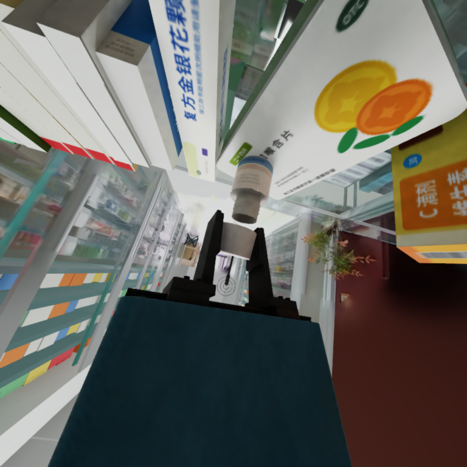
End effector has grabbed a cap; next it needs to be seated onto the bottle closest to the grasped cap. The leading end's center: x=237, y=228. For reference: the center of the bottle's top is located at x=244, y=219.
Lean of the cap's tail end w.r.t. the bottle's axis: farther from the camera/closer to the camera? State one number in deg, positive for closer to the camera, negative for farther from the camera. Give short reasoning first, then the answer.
If it were straight, the cap would be seen about 72° from end-on
It's seen about 79° from end-on
Its tail end leans 79 - 72 = 7° farther from the camera, so its leading end points closer to the camera
So: -7
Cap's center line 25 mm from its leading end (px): x=230, y=252
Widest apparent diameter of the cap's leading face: 40 px
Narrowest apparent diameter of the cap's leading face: 8 px
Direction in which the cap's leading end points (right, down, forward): [0.28, -0.95, 0.15]
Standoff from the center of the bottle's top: 12.0 mm
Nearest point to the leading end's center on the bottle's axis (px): x=241, y=230
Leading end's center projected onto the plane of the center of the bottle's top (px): x=239, y=217
